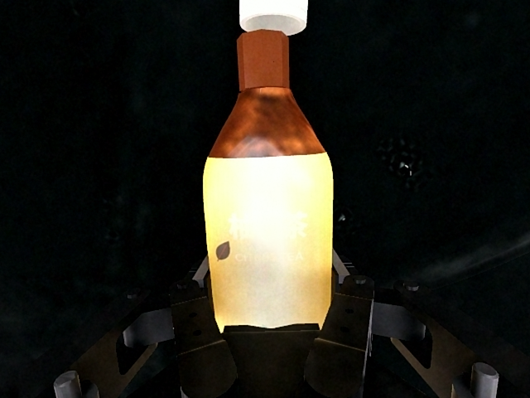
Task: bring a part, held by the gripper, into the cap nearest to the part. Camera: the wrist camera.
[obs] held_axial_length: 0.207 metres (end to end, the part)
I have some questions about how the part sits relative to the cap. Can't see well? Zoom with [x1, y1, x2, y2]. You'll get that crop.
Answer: [140, 0, 370, 230]
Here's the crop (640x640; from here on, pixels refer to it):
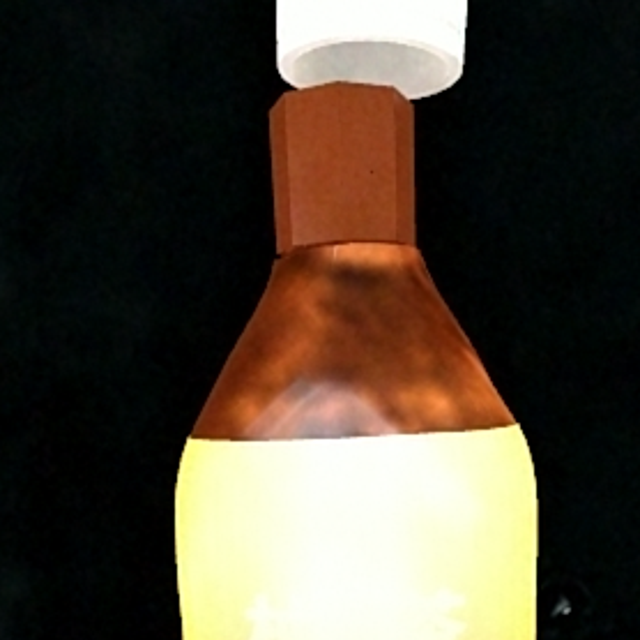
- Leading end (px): [340, 108]
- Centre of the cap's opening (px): [369, 72]
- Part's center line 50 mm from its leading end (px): [352, 421]
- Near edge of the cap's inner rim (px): [372, 40]
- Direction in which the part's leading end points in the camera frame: [-0.04, -0.97, -0.25]
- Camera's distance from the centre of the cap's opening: 13.8 cm
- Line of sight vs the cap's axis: 72.0°
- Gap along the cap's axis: 4.5 mm
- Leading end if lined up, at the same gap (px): [368, 104]
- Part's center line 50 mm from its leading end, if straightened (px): [335, 420]
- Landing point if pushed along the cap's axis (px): [341, 76]
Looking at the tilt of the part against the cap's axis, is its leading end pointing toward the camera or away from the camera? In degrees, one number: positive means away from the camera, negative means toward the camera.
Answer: 1.1
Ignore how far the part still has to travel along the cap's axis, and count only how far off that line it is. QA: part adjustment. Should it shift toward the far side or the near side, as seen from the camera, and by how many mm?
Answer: Near side, 2.0 mm
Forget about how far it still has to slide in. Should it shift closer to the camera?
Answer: Yes
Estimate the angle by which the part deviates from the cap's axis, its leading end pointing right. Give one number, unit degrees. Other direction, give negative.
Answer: -3.6
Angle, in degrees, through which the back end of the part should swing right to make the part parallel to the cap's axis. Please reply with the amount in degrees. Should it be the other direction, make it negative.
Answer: -3.6
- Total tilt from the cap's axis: 3.7°
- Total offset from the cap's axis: 4.9 mm
